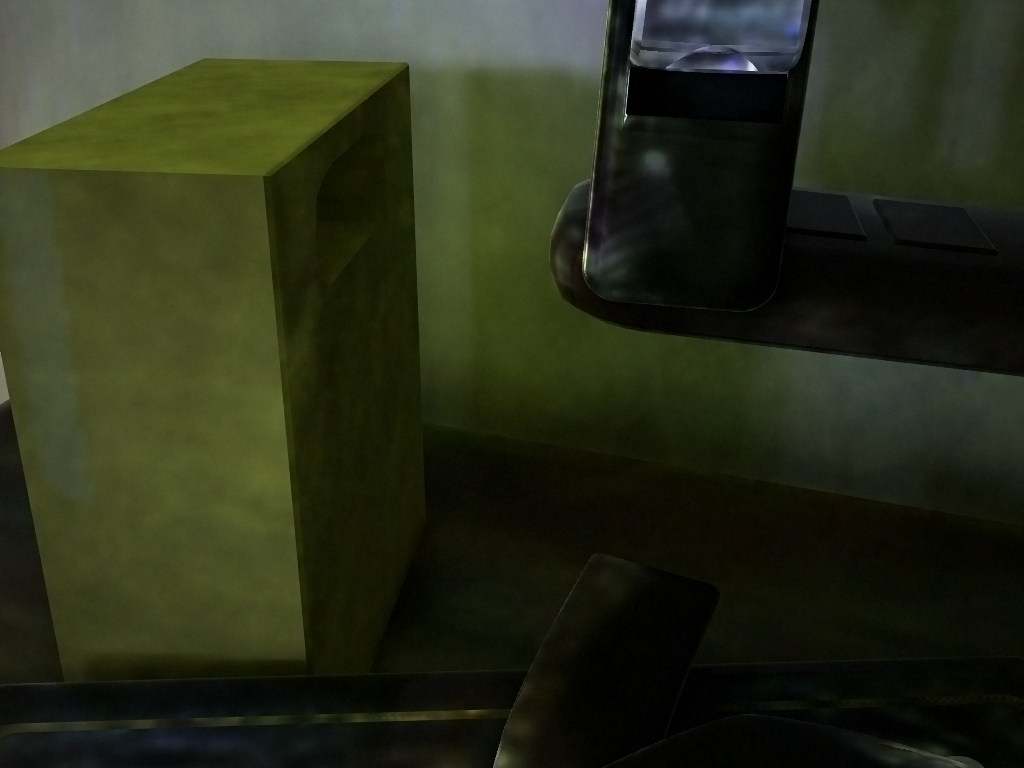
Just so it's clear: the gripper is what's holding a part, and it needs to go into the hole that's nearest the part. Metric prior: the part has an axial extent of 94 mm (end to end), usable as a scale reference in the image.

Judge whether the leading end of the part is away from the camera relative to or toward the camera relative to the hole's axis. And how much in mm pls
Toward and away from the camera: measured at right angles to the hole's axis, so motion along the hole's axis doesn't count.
toward, 9.0 mm
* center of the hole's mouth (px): (353, 200)

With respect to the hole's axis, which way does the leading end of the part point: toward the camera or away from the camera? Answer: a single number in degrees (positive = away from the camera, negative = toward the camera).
-1.4

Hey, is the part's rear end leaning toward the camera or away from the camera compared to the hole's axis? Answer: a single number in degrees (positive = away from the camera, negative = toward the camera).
1.4
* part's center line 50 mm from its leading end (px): (944, 278)

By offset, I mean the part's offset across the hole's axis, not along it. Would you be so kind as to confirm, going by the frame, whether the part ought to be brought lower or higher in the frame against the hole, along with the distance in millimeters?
Higher, 3.6 mm

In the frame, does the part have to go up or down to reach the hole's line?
It has to go up in the frame.
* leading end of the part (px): (553, 234)
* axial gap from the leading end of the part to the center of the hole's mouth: 29.1 mm

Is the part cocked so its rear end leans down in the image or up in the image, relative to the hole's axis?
down

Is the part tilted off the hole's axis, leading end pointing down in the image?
no
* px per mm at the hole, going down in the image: 7.2
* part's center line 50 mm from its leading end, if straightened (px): (950, 249)
